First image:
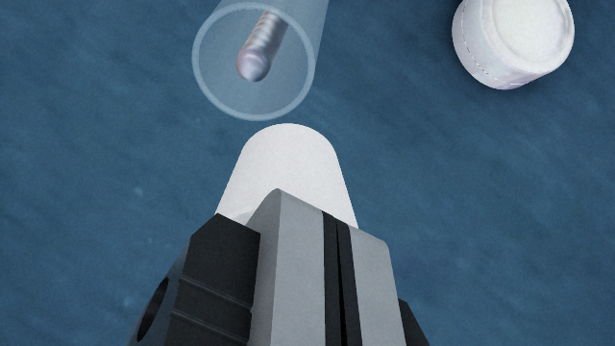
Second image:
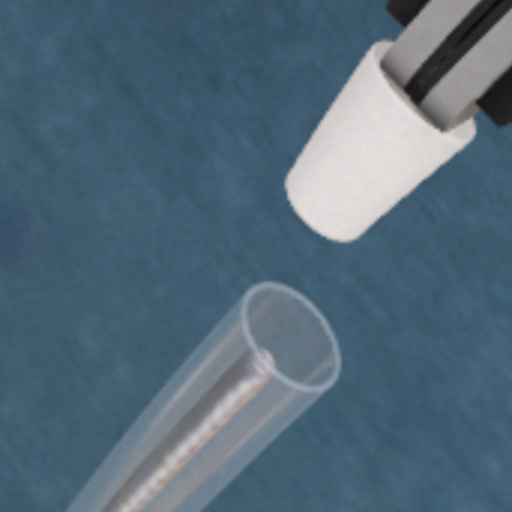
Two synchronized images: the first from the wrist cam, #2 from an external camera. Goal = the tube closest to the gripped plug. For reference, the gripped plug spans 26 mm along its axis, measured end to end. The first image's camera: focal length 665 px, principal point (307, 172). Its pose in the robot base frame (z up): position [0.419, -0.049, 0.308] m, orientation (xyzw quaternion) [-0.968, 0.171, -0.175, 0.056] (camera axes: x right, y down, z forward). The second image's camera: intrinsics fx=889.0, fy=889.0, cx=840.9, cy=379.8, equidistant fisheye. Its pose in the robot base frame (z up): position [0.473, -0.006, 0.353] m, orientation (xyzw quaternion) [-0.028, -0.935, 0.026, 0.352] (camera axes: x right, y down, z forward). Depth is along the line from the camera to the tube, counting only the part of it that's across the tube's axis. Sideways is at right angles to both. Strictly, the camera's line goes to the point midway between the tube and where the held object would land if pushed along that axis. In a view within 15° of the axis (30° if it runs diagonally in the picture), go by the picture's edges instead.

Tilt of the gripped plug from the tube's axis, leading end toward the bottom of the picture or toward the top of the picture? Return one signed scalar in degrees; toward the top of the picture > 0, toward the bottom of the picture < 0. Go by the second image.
-4.9

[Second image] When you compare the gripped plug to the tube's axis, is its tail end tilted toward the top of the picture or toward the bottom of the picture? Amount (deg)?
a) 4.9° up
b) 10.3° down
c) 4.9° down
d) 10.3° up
a
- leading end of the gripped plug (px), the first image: (288, 165)
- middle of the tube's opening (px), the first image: (252, 65)
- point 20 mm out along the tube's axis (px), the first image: (232, 111)
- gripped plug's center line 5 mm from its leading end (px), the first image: (287, 182)
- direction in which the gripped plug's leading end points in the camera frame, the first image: [0.00, -0.53, 0.85]
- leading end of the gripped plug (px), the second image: (321, 207)
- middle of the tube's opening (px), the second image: (293, 334)
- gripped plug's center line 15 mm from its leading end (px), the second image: (379, 140)
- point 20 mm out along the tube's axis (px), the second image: (369, 261)
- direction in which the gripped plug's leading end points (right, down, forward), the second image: [-0.78, 0.59, 0.20]
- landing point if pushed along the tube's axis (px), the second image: (260, 270)
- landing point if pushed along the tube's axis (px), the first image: (297, 120)
